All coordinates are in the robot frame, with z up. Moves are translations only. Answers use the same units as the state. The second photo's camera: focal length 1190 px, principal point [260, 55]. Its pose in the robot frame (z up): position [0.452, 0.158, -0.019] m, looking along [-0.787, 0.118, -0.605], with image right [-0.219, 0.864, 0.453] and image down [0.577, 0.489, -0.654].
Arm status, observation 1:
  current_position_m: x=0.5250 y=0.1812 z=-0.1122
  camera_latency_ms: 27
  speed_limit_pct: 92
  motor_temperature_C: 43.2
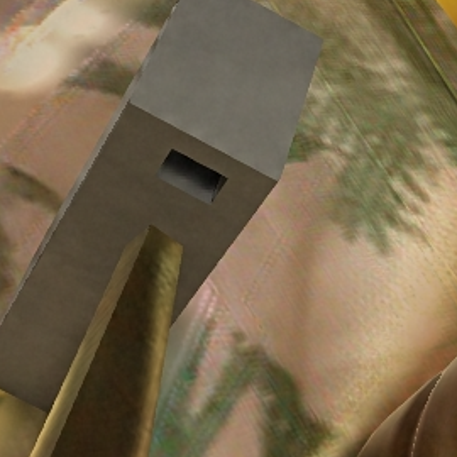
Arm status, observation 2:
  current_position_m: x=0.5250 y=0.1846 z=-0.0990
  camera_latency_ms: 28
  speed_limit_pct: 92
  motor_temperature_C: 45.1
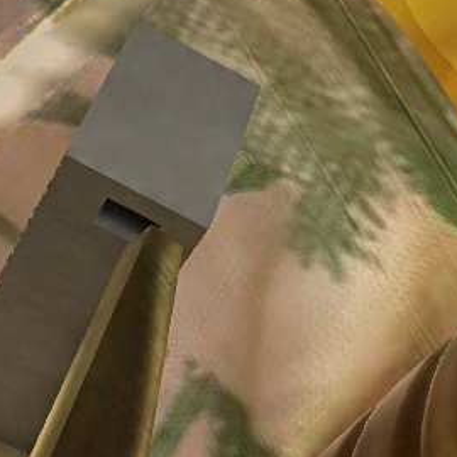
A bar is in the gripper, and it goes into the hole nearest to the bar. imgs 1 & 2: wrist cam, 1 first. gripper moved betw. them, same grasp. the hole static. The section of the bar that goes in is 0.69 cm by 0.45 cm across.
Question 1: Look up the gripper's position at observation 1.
x=0.5250 y=0.1812 z=-0.1122
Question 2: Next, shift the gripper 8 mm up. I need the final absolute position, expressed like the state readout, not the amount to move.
x=0.5250 y=0.1846 z=-0.0910
